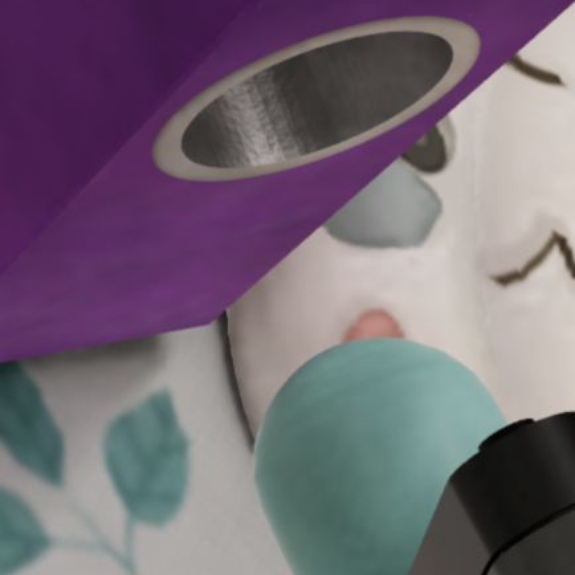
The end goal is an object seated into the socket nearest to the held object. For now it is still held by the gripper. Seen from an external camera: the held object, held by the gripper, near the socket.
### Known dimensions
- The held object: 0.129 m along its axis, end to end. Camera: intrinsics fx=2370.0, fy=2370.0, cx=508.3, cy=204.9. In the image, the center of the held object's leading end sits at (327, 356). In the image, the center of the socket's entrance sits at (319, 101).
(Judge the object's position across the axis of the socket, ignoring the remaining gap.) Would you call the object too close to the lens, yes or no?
Yes

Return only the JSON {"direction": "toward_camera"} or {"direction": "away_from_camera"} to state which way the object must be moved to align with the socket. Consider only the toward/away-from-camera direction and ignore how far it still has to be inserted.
{"direction": "away_from_camera"}
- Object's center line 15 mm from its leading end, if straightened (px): (369, 463)

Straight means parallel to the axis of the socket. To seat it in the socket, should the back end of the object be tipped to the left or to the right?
left

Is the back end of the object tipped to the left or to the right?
right
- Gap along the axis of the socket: 33.0 mm

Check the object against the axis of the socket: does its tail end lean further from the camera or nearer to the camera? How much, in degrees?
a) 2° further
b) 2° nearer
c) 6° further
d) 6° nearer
d
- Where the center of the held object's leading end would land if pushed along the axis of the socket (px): (239, 130)
